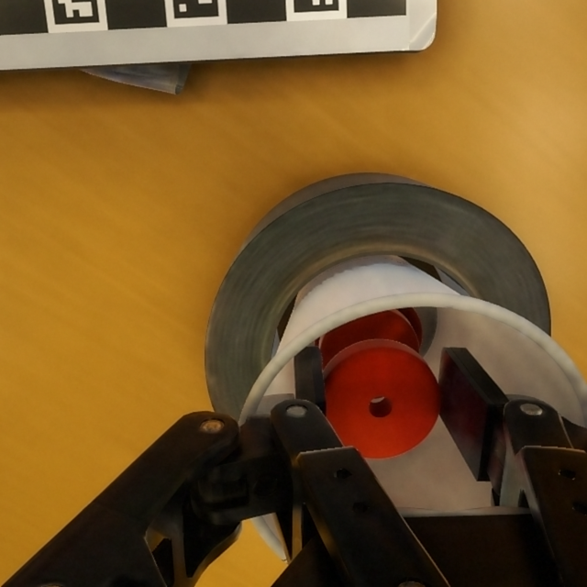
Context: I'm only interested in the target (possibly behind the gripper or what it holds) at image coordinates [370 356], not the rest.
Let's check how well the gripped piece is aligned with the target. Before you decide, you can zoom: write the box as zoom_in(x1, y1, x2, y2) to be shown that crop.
zoom_in(250, 240, 460, 450)
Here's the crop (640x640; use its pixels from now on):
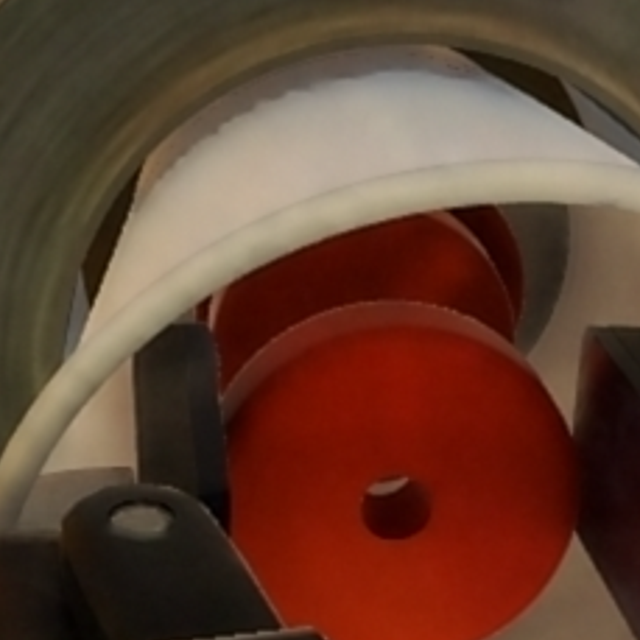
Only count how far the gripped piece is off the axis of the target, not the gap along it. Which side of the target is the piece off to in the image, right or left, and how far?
Left, 2 mm
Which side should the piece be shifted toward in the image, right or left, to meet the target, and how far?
Right, 2 mm
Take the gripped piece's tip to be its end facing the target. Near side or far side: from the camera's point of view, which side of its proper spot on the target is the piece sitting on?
Near side
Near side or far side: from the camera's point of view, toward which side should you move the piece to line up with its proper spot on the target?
Far side
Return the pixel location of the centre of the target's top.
(365, 354)
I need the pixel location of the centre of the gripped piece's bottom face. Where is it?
(380, 462)
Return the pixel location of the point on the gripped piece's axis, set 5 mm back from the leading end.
(388, 485)
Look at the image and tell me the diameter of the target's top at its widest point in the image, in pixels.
304
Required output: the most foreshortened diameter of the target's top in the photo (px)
273
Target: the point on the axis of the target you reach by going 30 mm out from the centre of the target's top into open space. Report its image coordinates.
(405, 474)
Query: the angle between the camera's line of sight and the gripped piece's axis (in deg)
28.1
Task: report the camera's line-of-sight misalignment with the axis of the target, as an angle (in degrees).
25.6
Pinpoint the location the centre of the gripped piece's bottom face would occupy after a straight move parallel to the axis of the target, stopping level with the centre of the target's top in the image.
(343, 344)
